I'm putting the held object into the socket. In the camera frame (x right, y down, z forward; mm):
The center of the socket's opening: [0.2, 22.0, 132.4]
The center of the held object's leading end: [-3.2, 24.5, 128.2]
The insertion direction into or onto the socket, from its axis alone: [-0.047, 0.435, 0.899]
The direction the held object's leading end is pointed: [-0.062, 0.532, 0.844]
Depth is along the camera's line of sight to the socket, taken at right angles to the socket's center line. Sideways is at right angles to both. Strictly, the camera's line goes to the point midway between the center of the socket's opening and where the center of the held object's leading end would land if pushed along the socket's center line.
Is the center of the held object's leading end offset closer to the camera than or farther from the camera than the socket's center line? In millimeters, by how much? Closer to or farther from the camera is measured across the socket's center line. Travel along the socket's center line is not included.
Closer, 4.5 mm
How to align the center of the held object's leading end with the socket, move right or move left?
Right
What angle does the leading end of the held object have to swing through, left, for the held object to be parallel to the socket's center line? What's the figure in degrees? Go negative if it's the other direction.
0
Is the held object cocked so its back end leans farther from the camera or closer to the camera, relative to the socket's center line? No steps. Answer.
Farther
